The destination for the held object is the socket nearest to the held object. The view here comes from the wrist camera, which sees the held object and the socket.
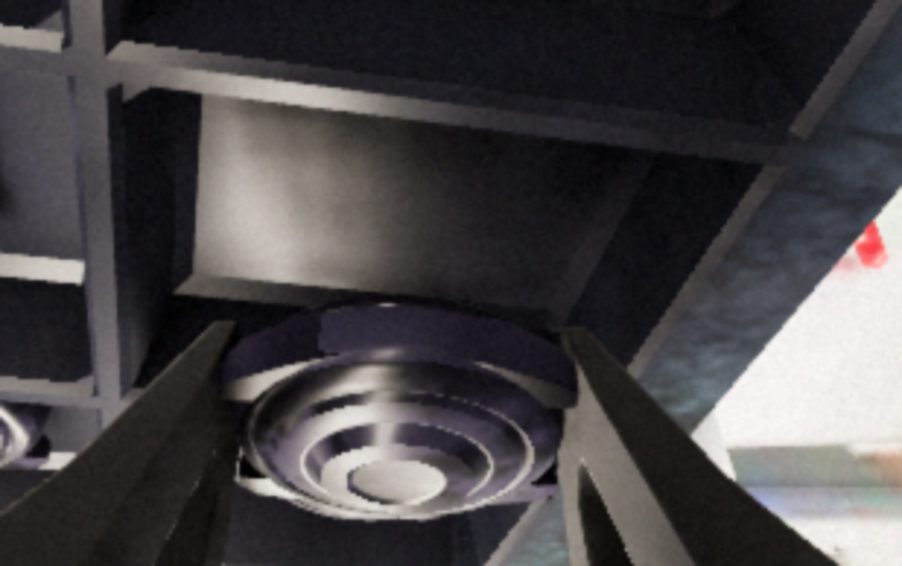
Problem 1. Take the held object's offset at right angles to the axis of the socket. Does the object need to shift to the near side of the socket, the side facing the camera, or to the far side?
near
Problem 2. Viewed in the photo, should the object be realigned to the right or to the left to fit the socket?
Right
